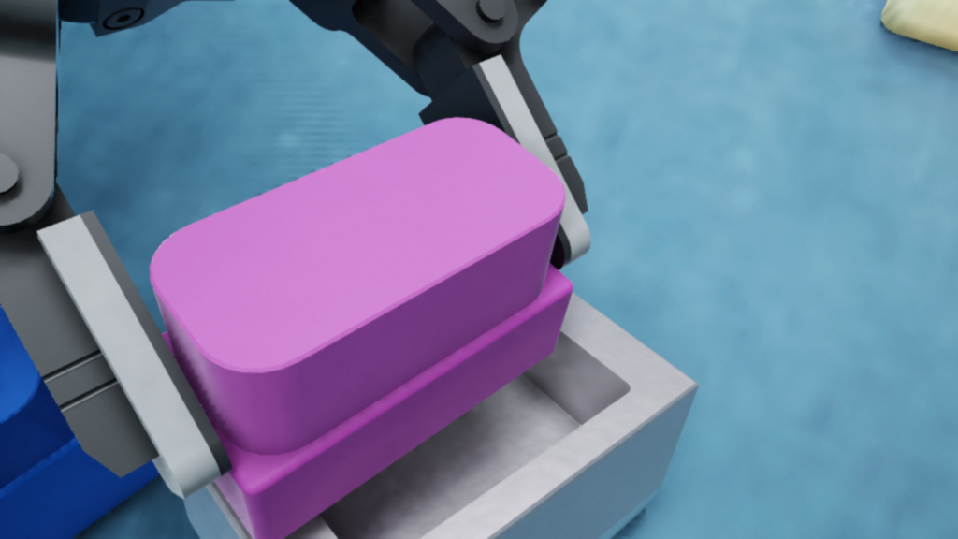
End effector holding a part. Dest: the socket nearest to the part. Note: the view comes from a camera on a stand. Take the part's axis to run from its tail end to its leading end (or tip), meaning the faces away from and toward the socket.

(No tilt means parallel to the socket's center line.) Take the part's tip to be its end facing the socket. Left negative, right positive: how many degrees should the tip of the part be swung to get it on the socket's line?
2°
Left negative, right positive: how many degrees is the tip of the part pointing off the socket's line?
-2°
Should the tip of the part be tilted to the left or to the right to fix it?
The tip should be tilted to the right.
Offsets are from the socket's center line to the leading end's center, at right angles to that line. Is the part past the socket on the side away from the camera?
No
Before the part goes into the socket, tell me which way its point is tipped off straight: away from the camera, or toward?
Away
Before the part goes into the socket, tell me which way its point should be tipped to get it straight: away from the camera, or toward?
Toward
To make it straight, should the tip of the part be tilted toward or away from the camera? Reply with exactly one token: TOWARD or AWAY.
TOWARD
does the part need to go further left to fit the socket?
no
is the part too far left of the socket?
yes
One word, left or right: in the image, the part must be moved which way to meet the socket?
right
